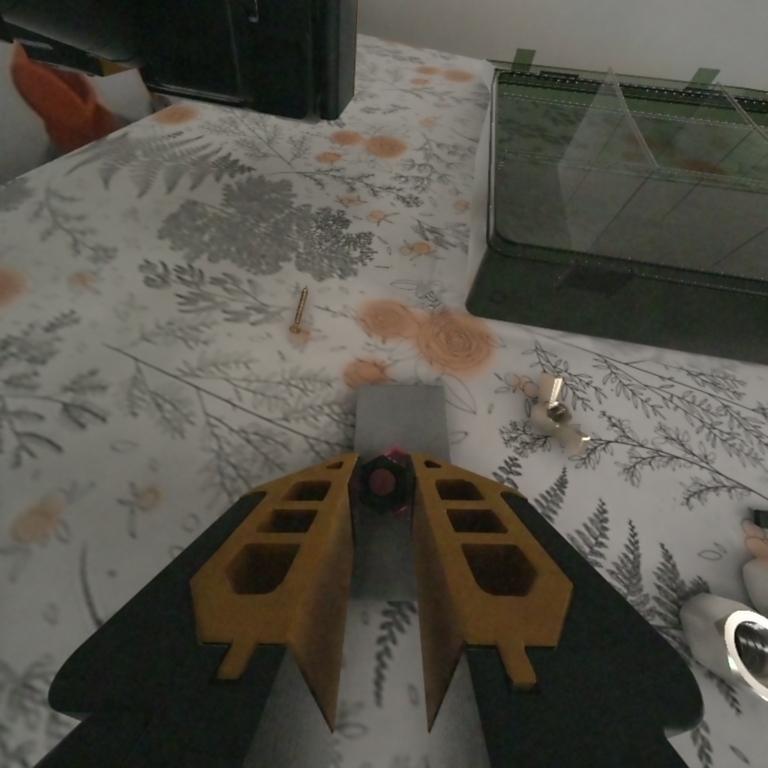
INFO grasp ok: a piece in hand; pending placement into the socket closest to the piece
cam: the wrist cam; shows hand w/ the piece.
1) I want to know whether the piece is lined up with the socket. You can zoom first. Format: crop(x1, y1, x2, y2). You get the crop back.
crop(310, 410, 450, 550)
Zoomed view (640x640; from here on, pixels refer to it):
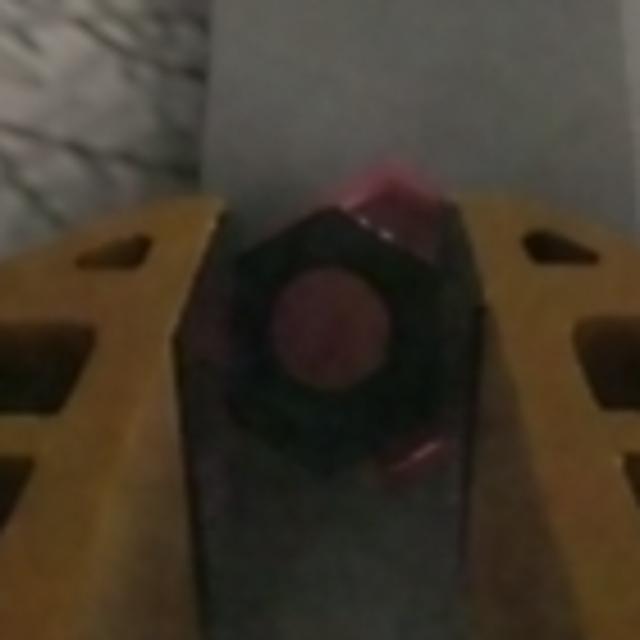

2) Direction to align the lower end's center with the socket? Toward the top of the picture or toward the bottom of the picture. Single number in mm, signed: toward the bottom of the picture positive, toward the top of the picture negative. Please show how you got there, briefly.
Lower end at [331, 324], socket at [392, 317]
Gap along the axis ≈ 4.6 mm
Pushed straight in, it lands at [330, 328]
Its miss has a component of 11.5 px toward the bottom of the picture
Scale that way ≈ 12.05 px/mm
Offset = 11.5 / 12.05 = 1.0 mm
Answer: -1.0

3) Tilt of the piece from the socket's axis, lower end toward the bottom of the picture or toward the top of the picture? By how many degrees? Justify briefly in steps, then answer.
Lower end at [331, 324]
10 mm back along its center line: [328, 338]
If it were straight, that would be at [333, 314]
The difference has a component of 23.7 px toward the bottom of the picture
At about 13.95 px/mm, that's 23.7 / 13.95 = 1.7 mm
Its back end leans asin(1.7 / 10) = 10° that way, so its lower end points toward the top of the picture
Answer: 10° up

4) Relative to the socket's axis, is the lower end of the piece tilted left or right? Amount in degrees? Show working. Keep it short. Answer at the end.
Lower end at [331, 324]
10 mm back along its center line: [328, 338]
If it were straight, that would be at [333, 314]
The difference has a component of 5.2 px left
At about 13.04 px/mm, that's 5.2 / 13.04 = 0.4 mm
Its back end leans asin(0.4 / 10) = 2° that way, so its lower end points right
Answer: 2° right

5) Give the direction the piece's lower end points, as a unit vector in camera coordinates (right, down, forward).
[0.01, 0.26, 0.96]
